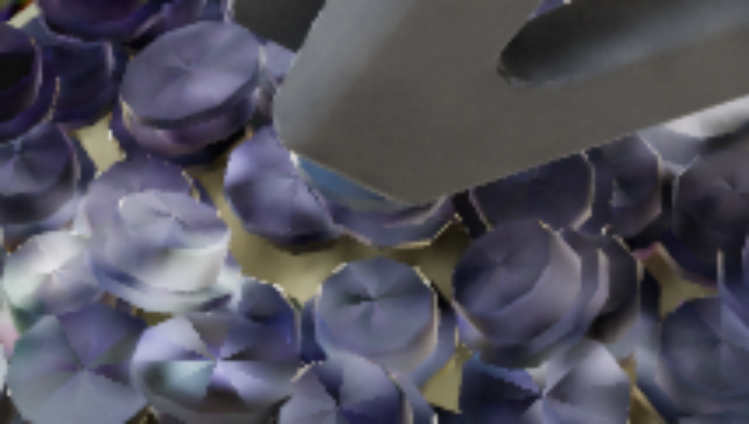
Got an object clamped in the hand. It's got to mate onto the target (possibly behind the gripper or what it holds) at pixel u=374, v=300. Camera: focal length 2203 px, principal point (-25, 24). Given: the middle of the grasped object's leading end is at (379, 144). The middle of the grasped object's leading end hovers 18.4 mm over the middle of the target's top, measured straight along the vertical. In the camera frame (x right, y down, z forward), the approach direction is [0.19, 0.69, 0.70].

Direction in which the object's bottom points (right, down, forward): [0.15, 0.70, 0.70]
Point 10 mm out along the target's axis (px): (366, 221)
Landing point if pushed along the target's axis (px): (393, 294)
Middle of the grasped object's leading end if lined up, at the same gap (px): (359, 150)
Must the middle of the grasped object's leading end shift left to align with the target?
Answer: Yes
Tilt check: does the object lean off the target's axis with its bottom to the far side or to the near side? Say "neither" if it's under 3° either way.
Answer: neither
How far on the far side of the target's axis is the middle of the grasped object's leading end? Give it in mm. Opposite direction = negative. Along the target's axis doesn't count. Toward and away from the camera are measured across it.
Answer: 0.5
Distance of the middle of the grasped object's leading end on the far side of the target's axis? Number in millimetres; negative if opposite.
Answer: 0.5
